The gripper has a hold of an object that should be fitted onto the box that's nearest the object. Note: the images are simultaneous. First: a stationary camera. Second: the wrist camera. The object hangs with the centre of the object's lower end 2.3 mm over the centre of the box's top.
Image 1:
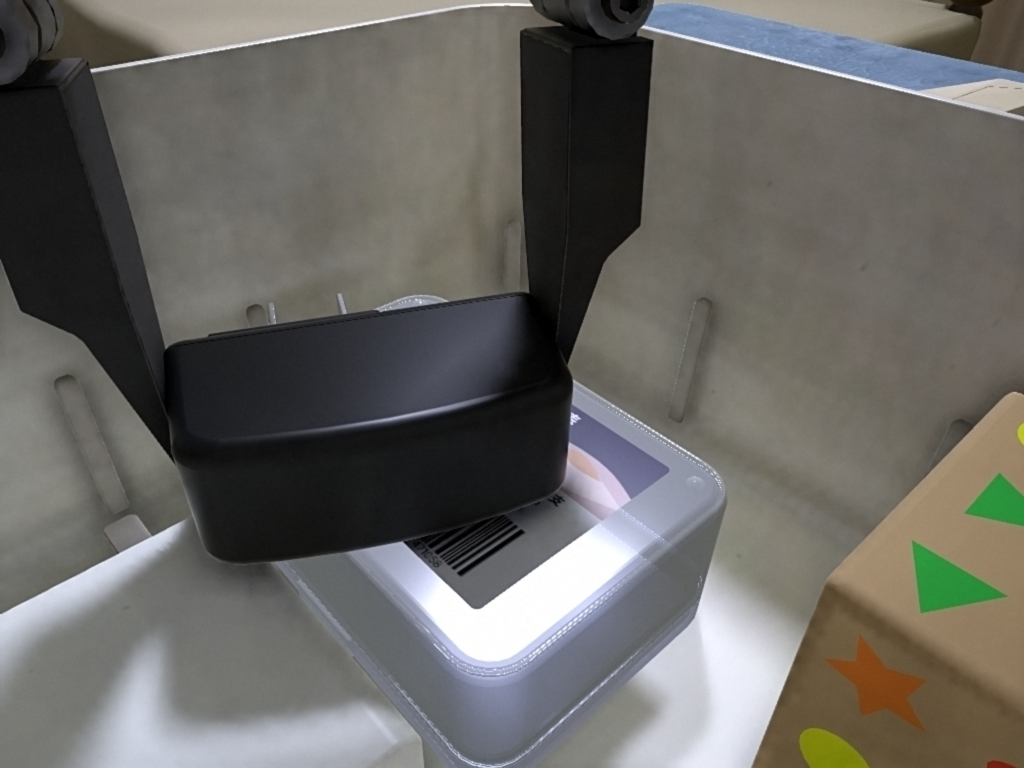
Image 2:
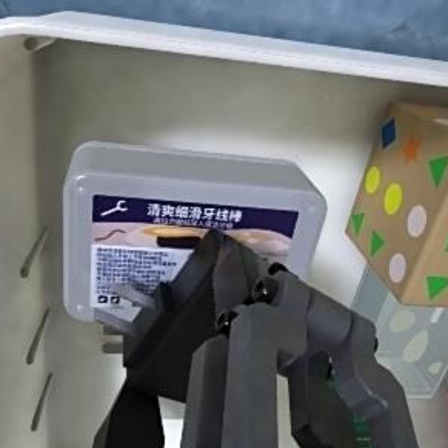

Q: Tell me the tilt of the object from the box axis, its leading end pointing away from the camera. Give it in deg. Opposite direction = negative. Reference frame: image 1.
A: 1
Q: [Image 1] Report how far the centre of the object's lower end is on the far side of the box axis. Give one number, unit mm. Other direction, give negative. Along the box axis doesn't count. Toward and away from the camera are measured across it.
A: -14
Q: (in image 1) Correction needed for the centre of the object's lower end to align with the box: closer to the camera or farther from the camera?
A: Farther
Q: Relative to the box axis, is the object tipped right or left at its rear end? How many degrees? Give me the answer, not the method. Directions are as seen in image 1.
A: 0°
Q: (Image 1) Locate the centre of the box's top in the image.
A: (447, 429)
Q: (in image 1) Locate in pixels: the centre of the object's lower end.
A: (385, 477)
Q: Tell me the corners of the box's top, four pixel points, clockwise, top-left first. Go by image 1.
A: (185, 382), (426, 283), (747, 483), (484, 696)
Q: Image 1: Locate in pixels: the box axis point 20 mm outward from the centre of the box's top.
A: (443, 338)
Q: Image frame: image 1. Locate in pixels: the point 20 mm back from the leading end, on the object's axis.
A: (375, 382)
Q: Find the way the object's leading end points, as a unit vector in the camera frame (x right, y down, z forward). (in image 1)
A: [-0.02, 0.79, 0.61]
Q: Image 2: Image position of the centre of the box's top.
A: (192, 261)
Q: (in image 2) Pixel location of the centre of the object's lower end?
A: (200, 305)
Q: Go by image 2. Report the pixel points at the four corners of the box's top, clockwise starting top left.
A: (62, 170), (334, 194), (292, 331), (63, 322)
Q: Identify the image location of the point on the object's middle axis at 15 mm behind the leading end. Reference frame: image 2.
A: (206, 330)
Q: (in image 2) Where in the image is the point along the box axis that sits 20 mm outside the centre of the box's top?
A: (199, 293)
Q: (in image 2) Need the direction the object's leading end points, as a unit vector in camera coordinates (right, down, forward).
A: [-0.12, -0.56, 0.82]
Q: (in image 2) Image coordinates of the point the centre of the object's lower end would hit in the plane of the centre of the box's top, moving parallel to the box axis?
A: (200, 301)
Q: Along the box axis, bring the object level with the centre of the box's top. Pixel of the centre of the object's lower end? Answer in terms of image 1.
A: (386, 487)
